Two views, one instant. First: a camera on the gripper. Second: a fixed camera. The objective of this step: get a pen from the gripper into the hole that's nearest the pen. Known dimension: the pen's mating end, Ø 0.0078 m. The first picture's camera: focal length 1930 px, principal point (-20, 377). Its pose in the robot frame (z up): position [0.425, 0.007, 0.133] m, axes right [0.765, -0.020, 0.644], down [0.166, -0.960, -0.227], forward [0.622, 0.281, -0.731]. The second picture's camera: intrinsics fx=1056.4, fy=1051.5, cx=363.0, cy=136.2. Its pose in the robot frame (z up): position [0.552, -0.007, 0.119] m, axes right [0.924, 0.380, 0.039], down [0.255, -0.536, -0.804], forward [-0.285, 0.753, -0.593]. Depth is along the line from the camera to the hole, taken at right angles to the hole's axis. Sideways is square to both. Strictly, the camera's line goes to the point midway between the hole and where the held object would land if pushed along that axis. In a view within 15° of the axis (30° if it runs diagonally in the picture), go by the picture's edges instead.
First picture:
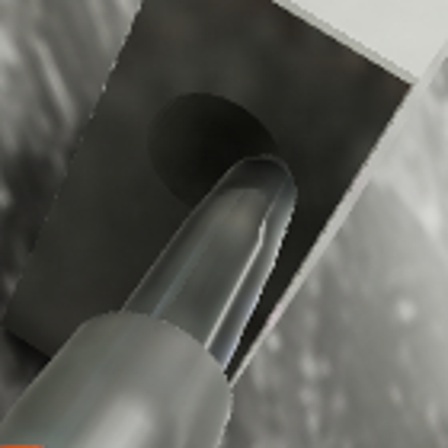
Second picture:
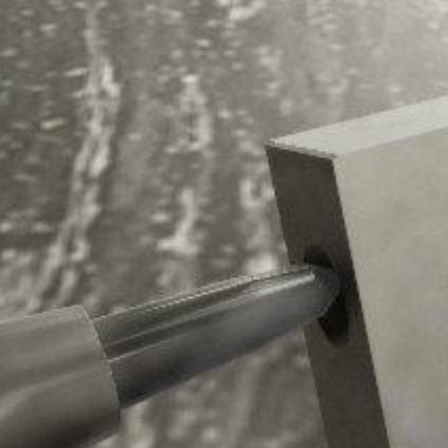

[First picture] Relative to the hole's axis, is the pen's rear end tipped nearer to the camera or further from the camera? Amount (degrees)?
1 deg further
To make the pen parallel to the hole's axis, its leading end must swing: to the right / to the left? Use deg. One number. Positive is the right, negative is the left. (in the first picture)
4
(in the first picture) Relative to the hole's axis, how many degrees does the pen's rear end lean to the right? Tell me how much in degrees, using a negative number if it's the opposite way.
4
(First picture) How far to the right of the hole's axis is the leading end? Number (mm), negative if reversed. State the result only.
4
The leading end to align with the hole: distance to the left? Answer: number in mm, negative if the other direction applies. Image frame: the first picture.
4
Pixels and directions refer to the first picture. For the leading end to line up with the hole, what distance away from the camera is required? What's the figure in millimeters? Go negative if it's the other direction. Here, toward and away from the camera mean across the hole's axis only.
3
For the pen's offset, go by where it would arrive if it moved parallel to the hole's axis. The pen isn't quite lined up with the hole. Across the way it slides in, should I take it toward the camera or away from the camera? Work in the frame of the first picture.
away
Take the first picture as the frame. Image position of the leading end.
(274, 166)
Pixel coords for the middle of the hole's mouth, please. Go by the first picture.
(214, 157)
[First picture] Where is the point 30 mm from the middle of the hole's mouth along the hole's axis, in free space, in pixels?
(16, 412)
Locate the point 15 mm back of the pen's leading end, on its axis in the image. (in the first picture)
(196, 299)
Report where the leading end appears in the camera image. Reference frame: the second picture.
(336, 280)
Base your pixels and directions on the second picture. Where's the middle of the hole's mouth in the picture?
(325, 295)
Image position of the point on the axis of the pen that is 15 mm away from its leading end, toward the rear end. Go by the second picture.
(187, 335)
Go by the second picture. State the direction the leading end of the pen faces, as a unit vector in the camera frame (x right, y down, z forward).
[0.86, -0.26, 0.43]
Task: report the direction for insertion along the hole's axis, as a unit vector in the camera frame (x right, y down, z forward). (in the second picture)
[0.90, -0.23, 0.38]
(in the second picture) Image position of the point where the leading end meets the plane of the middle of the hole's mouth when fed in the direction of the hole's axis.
(336, 280)
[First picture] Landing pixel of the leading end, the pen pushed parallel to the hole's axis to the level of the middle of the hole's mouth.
(274, 165)
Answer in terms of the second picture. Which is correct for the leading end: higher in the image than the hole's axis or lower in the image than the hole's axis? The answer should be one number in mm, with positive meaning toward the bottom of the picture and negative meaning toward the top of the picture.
-1
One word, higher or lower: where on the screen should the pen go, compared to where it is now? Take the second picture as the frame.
lower
